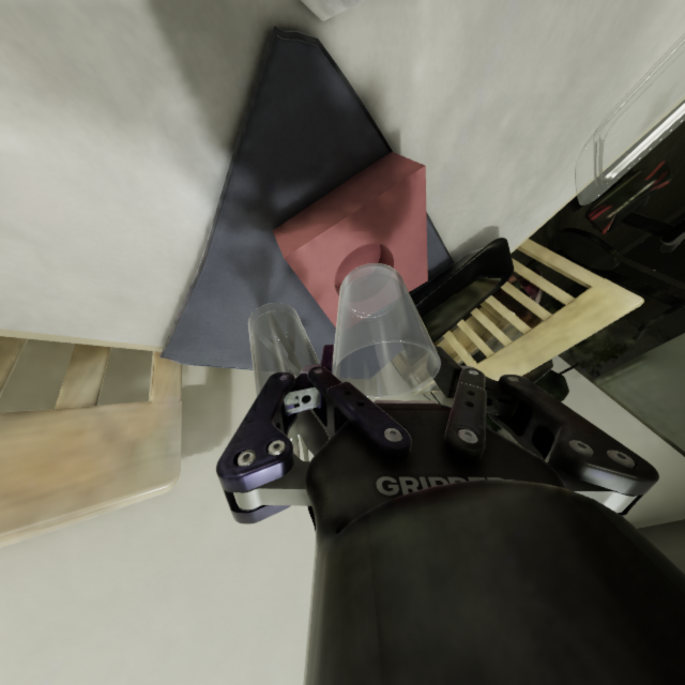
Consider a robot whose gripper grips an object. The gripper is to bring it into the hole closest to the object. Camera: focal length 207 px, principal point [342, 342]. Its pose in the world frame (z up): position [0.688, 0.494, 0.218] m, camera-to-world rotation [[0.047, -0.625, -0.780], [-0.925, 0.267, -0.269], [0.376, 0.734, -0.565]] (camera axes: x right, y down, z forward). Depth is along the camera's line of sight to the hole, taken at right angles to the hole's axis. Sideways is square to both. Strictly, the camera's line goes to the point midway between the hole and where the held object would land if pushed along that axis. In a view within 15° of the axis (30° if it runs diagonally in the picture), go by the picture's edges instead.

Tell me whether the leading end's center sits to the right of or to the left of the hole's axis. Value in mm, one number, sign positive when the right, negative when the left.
-4.5

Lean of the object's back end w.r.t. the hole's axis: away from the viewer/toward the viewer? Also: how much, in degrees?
toward, 15°

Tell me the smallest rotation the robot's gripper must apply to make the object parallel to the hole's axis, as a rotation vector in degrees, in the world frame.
[22, -2, 0]

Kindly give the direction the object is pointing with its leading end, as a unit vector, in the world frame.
[-0.03, -0.37, -0.93]

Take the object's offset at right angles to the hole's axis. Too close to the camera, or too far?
Too far.

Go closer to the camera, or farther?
Closer.

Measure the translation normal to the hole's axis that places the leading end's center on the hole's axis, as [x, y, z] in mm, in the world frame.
[5.7, -1.3, 0.0]

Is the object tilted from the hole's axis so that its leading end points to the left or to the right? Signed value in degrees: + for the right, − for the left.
16

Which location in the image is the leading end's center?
[371, 291]

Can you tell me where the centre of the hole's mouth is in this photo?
[364, 276]

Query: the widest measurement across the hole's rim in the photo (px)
68 px

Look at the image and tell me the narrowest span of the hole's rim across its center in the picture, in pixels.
48 px

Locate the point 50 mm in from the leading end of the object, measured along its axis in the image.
[376, 326]

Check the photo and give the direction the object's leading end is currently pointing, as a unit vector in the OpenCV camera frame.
[-0.01, -0.76, 0.64]

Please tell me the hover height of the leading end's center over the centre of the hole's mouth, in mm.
19.2 mm

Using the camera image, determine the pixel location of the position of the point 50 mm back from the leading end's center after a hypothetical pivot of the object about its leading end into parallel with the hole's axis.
[397, 325]

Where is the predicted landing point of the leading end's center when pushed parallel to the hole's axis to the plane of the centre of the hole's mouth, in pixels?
[363, 280]
